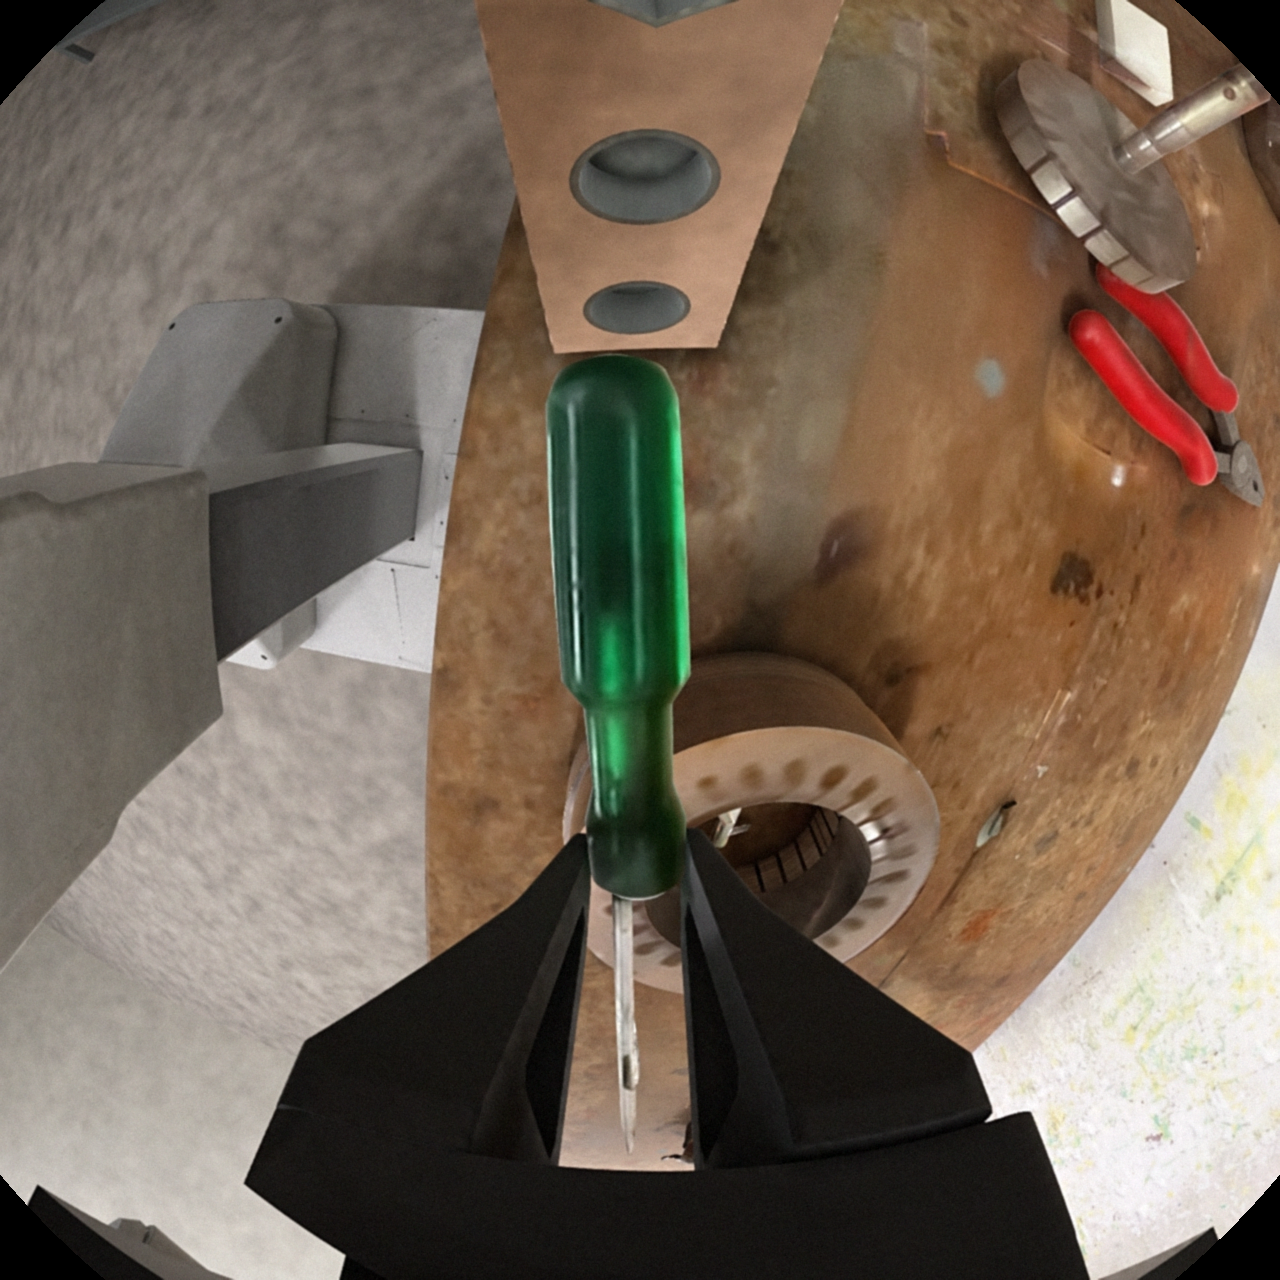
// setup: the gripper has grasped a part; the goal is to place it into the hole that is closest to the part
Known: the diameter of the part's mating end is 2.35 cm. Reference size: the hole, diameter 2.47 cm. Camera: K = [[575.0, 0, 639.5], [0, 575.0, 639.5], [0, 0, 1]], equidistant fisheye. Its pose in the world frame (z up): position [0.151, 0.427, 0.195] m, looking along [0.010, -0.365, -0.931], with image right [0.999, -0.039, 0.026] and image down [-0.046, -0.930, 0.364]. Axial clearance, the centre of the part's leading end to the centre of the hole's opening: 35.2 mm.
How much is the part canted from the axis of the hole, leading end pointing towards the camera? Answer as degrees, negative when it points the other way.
5
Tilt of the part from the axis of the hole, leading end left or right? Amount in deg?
right, 1°
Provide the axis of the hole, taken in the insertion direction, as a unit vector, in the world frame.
[-0.01, 0.94, -0.34]
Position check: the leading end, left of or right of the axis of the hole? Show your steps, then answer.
Leading end at (610, 361), hole at (645, 181)
Gap along the axis ≈ 35.2 mm
Pushed straight in, it lands at (603, 217)
Its miss has a component of 44.5 px left
Scale that way ≈ 5.15 px/mm
Offset = 44.5 / 5.15 = 8.6 mm
So: left
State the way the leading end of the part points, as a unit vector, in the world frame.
[0.00, 0.97, -0.25]
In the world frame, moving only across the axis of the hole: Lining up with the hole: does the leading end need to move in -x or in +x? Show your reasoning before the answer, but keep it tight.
Move right ≈ 8.6 mm, along [1.00, 0.02, 0.02]
Move away from the camera ≈ -10.9 mm, along [0.03, -0.34, -0.94]
x: 8.6 × 1.0 + -10.9 × 0.03 = 8.3 mm
So: +x
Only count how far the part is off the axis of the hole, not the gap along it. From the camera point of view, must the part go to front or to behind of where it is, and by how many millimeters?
To front, 10.9 mm
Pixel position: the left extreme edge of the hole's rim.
(578, 185)
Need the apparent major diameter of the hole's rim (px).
133 px
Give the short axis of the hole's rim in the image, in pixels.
83 px
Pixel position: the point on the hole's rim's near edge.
(644, 135)
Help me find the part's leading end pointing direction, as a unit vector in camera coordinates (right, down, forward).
[-0.05, -0.99, -0.12]
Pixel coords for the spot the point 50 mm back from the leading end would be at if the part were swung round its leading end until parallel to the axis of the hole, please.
(625, 638)
